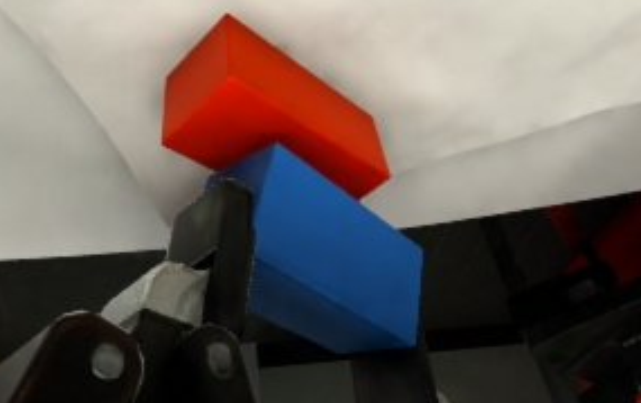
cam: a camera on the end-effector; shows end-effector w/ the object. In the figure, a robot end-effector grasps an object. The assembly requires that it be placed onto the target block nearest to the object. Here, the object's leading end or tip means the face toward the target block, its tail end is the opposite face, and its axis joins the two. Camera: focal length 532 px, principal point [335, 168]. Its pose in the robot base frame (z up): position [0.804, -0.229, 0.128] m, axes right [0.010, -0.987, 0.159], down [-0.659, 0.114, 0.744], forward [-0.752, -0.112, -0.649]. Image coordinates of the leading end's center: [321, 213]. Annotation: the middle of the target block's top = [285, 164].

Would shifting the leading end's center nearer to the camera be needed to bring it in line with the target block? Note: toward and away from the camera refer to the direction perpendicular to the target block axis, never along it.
yes
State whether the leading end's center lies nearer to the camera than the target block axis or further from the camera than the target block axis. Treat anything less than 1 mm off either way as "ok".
further
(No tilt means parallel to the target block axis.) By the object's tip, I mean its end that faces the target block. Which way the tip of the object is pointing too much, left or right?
It points too much to the right.
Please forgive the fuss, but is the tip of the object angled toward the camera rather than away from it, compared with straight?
Yes
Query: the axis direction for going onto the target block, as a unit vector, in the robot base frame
[0.00, 0.00, -1.00]
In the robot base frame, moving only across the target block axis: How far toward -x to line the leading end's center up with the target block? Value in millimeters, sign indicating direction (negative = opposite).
-13.1
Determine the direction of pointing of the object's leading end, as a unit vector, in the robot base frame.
[0.11, -0.32, -0.94]
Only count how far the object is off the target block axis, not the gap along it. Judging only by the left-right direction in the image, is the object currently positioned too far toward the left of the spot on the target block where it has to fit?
No
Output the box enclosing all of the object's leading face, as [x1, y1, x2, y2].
[207, 139, 424, 265]
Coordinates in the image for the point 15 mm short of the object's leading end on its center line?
[311, 262]
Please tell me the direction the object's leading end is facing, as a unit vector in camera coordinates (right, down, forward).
[0.16, -0.81, 0.57]
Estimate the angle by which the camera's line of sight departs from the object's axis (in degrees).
61°
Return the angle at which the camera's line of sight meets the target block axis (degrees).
48°
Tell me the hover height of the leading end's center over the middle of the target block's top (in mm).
8.1 mm
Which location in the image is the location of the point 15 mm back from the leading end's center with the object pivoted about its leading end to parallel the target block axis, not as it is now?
[329, 259]
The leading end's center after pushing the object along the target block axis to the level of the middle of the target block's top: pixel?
[317, 190]
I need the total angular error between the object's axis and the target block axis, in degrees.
19°
